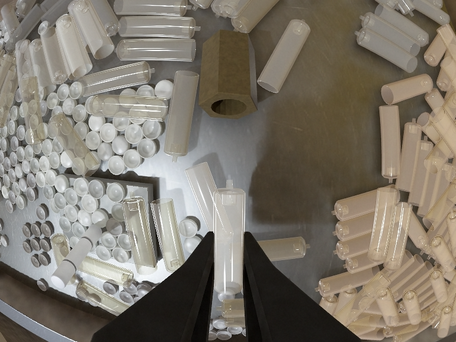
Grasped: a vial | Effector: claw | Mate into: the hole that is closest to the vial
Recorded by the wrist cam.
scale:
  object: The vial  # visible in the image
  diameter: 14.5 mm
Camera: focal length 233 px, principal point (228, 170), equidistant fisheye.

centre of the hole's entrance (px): (228, 107)
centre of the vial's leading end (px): (229, 179)
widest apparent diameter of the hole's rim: 35 px
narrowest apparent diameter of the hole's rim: 16 px
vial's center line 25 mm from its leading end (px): (229, 233)
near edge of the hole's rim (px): (228, 98)
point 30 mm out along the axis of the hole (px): (228, 169)
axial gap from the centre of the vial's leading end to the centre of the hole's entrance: 33.8 mm
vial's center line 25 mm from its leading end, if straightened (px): (229, 236)
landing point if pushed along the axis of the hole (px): (229, 110)

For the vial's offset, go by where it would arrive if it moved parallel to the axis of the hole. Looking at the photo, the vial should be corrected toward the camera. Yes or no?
Yes

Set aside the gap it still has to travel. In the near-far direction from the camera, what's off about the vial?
It's too far from the camera.

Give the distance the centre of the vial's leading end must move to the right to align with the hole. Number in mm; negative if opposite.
-0.5

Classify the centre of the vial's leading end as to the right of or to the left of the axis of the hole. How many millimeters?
0.5 mm right

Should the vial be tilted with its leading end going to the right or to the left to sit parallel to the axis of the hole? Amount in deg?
0 degrees

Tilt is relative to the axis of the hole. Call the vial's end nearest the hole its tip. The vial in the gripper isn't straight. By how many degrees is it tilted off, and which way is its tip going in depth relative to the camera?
14°, tip toward the camera
